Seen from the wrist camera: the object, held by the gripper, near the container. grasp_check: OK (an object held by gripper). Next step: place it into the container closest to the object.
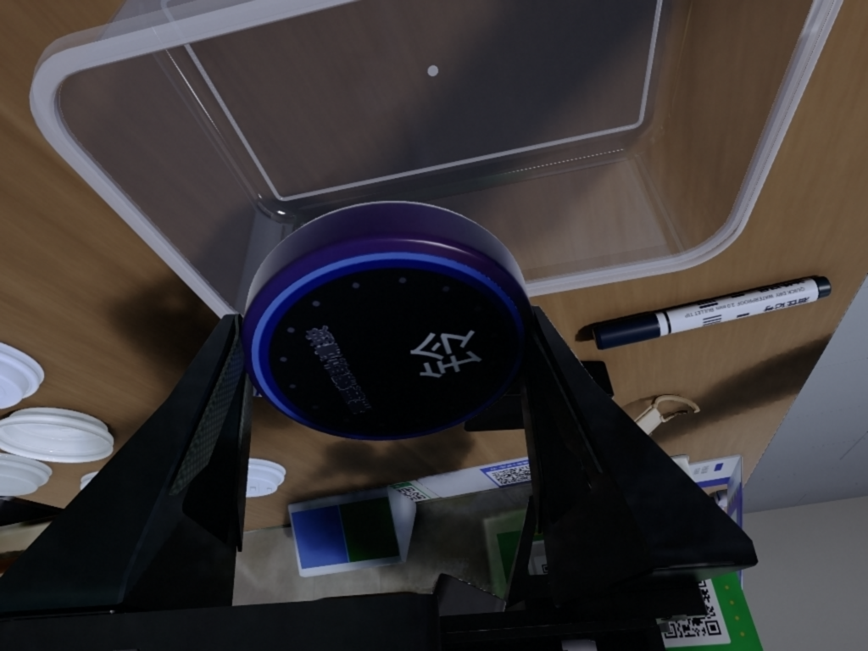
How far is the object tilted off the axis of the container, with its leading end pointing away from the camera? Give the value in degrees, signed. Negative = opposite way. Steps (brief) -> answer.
Leading end at (389, 312)
20 mm back along its center line: (390, 358)
If it were straight, that would be at (391, 369)
The difference has a component of 9.3 px closer to the camera
At about 1.76 px/mm, that's 9.3 / 1.76 = 5.3 mm
Its tail end leans asin(5.3 / 20) = 15° that way, so its leading end points farther from the camera
=> 15

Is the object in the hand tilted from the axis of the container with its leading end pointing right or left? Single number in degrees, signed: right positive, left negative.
-1

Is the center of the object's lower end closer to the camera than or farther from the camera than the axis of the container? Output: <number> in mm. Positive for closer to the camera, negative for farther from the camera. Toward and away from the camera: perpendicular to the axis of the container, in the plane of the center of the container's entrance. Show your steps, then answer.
Leading end at (389, 312), container at (448, 194)
Gap along the axis ≈ 28.1 mm
Pushed straight in, it lands at (387, 244)
Its miss has a component of 45.4 px farther from the camera
Scale that way ≈ 2.24 px/mm
Offset = 45.4 / 2.24 = 20.3 mm
=> -20.3

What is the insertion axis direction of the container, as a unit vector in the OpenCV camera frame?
[-0.07, -0.83, 0.55]

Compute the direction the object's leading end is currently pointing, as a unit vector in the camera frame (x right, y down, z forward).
[-0.09, -0.66, 0.75]

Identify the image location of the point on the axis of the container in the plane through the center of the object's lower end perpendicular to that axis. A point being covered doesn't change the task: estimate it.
(458, 264)

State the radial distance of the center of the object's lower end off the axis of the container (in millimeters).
29.2
